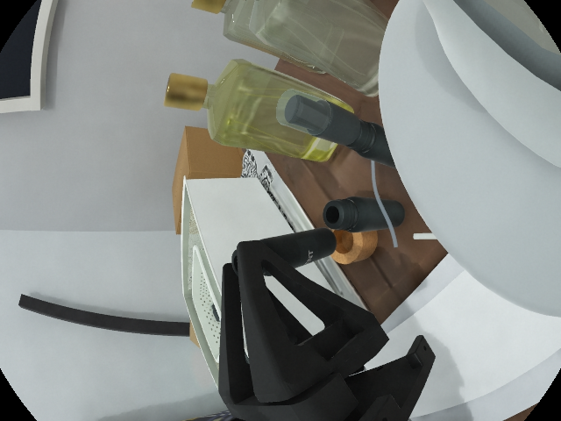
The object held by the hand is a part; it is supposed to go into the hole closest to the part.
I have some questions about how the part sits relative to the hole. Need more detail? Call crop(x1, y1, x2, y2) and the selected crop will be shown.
crop(240, 140, 390, 290)
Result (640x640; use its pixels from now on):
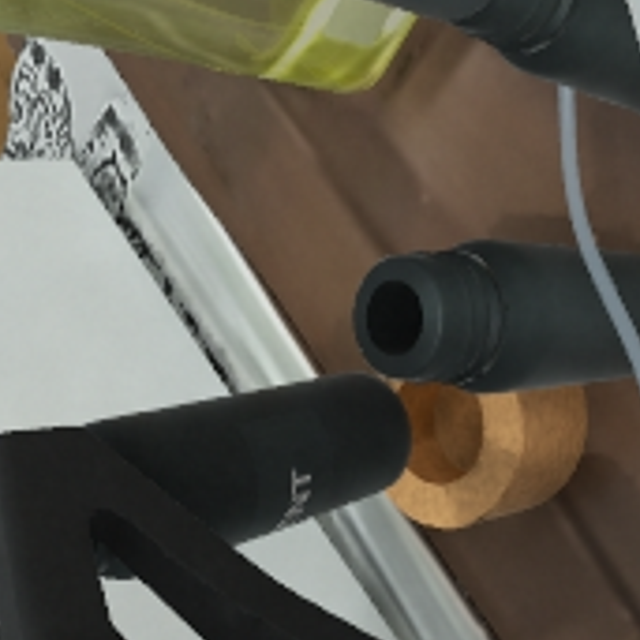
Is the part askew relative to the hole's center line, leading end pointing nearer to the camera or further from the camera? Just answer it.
Further
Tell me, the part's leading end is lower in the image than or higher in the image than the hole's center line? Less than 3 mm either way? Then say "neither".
neither
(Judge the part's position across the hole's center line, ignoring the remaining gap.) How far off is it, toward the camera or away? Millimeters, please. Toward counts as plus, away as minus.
+1.8 mm
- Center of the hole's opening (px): (436, 425)
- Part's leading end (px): (364, 431)
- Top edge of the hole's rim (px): (428, 365)
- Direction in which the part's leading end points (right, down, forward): [0.74, -0.06, 0.67]
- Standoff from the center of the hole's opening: 23.4 mm
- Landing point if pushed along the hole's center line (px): (442, 421)
